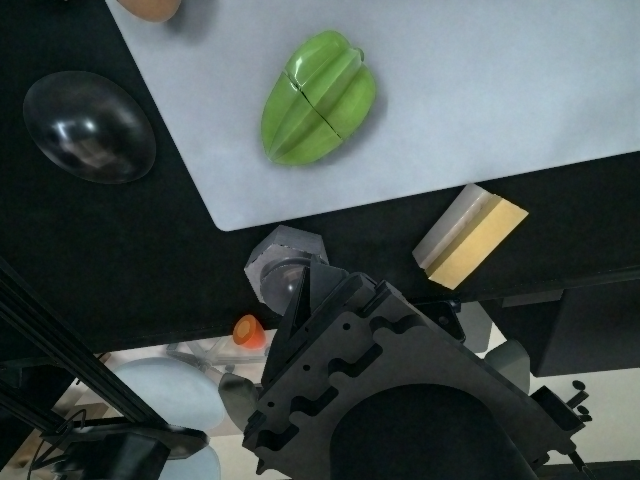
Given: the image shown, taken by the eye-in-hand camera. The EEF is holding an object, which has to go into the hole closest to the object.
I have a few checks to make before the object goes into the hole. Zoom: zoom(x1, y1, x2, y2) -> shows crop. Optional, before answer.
zoom(180, 170, 350, 340)
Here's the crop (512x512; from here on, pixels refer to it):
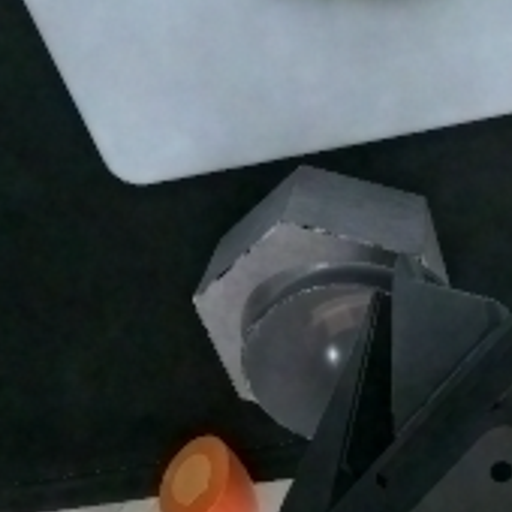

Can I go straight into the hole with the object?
Not yet. Move the object 0.009 m left and 0.019 m away from the camera. Then push it straight in.
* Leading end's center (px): [363, 301]
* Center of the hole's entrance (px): [325, 332]
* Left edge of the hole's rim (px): [239, 318]
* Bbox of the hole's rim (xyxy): [240, 263, 411, 394]
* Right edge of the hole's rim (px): [410, 346]
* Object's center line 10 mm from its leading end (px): [359, 326]
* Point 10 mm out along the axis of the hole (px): [320, 356]
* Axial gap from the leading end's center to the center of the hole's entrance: 0.008 m
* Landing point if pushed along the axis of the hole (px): [366, 283]
